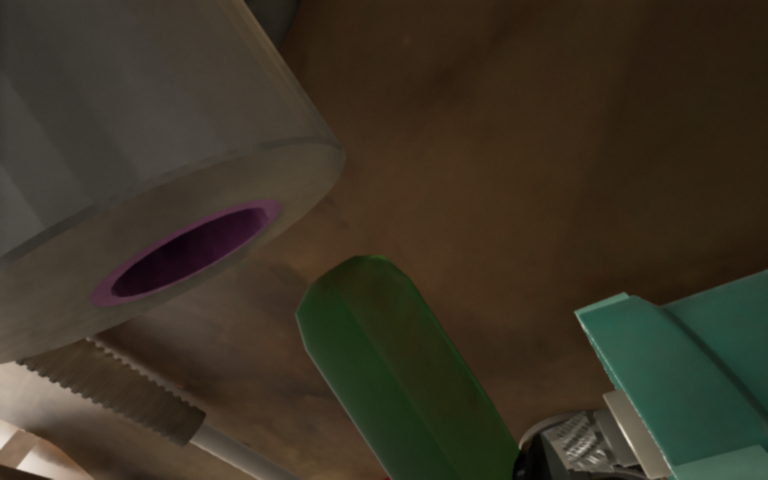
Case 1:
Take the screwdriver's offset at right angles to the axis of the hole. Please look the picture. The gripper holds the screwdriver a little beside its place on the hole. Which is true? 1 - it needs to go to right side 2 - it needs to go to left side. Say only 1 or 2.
2

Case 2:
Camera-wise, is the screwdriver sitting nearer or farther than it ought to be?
farther

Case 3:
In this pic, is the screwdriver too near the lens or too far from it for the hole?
Too far

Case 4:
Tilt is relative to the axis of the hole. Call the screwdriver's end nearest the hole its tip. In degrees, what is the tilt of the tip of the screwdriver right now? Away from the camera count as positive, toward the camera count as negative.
+4.5°

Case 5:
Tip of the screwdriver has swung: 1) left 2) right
2
